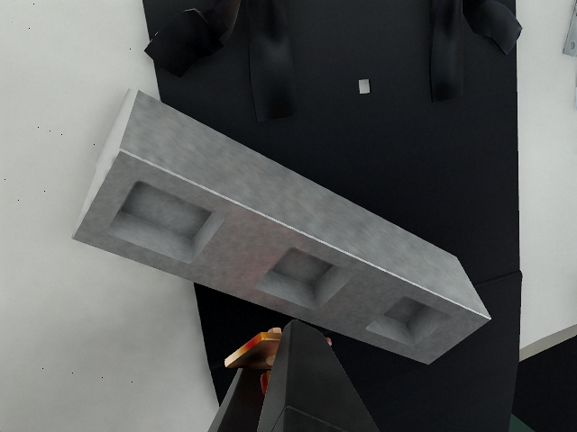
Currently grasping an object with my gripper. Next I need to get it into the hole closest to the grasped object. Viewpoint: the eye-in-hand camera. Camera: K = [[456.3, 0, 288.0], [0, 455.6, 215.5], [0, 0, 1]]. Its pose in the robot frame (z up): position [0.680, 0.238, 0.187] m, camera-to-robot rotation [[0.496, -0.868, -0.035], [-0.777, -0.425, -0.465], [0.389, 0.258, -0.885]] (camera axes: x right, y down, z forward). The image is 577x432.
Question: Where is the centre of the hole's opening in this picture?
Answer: (304, 281)
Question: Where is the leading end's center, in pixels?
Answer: (274, 330)
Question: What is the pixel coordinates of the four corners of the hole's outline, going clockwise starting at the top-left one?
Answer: (290, 245), (355, 274), (316, 311), (253, 287)
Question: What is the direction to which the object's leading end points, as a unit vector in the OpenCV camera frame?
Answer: [-0.20, -0.79, 0.57]
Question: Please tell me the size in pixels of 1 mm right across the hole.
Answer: 3.1
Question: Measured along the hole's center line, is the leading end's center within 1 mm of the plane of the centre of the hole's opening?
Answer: no
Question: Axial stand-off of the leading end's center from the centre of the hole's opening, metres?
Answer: 0.0172 m
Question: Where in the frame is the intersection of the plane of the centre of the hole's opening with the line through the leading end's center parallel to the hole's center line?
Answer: (269, 286)
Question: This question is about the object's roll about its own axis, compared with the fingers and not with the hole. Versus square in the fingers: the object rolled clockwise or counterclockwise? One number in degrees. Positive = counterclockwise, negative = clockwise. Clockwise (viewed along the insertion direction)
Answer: 0.8
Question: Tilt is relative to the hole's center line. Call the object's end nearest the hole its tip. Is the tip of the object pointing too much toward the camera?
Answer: Yes
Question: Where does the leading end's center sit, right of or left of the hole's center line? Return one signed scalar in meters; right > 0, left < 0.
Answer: -0.0115
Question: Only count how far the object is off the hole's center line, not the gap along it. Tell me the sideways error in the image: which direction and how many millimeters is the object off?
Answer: Left, 11.5 mm
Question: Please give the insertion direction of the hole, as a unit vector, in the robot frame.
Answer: [0.46, 0.00, -0.89]
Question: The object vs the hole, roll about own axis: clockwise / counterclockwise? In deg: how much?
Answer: 1.0° counterclockwise
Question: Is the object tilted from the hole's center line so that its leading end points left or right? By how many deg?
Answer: 3.5° left
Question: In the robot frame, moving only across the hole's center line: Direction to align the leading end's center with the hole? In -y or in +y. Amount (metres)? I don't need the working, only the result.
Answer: 0.0082 m -y
